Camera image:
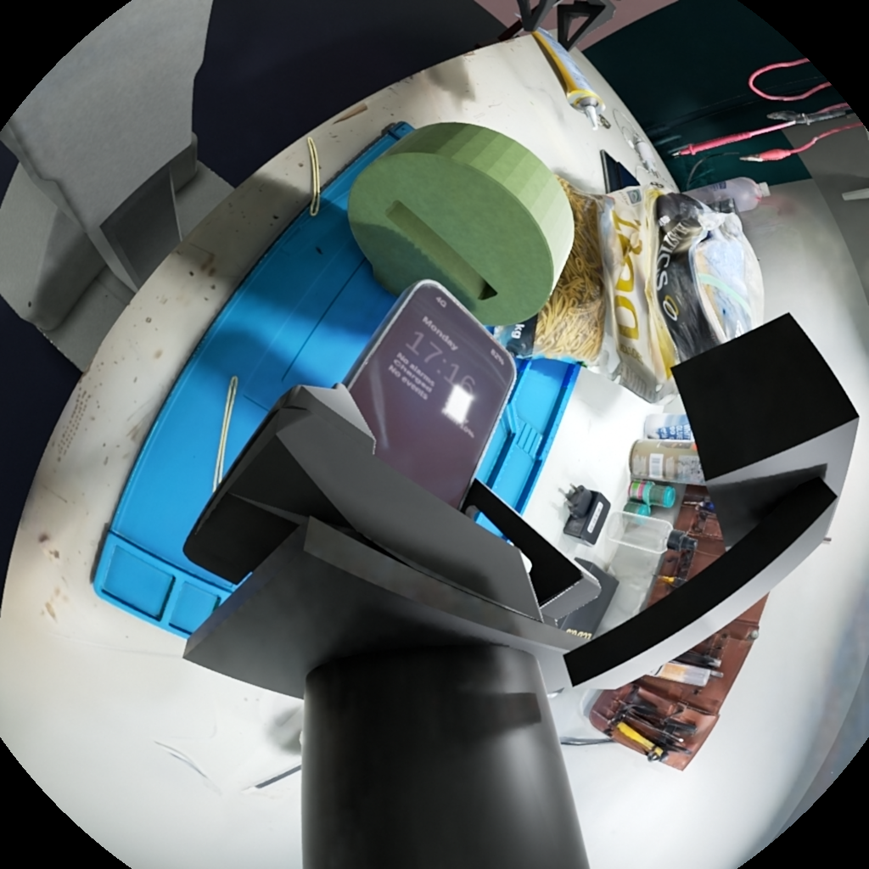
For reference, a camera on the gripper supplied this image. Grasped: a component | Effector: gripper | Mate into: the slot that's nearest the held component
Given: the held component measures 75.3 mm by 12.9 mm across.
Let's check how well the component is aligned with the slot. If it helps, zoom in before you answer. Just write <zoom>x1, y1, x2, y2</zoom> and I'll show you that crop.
<zoom>220, 50, 690, 520</zoom>
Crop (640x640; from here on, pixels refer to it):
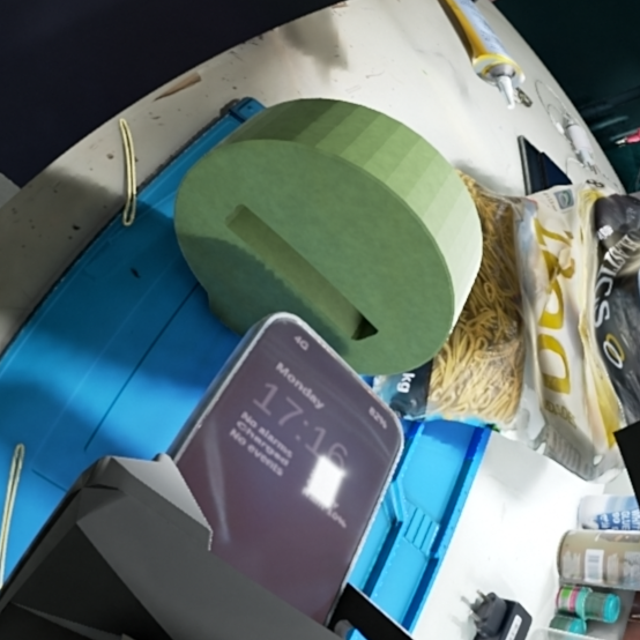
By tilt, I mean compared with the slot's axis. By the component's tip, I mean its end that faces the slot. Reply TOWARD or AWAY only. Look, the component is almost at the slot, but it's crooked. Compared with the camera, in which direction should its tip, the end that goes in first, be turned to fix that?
TOWARD
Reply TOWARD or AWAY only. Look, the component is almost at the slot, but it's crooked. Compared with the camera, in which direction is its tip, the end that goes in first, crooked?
AWAY
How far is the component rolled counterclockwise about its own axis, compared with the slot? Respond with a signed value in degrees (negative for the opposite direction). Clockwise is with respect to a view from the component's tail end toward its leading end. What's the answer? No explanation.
0
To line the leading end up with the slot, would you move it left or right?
Left
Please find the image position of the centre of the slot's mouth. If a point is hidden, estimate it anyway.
[302, 275]
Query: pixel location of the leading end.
[342, 370]
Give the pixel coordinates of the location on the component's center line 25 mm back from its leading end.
[316, 418]
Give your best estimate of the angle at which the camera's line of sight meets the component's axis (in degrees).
51
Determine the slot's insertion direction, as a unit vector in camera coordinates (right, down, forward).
[0.46, -0.86, 0.24]
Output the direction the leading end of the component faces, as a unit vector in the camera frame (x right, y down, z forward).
[0.42, -0.84, 0.35]
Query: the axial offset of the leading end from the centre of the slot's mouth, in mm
32.7
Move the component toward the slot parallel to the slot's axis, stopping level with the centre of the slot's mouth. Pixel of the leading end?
[374, 314]
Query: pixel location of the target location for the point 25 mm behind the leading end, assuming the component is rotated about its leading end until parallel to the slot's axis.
[313, 421]
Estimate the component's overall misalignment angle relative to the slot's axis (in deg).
7
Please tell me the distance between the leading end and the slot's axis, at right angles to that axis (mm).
34.1
